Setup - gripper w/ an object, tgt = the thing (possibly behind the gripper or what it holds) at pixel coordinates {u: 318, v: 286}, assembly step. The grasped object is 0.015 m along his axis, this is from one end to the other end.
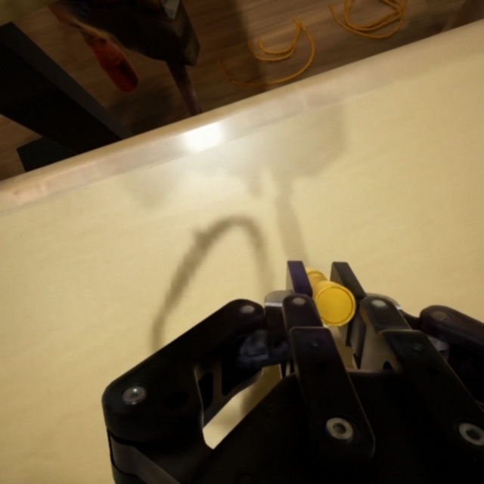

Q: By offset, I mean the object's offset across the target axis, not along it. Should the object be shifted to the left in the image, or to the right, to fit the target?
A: It should be shifted to the right.

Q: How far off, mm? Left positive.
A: 4.4 mm
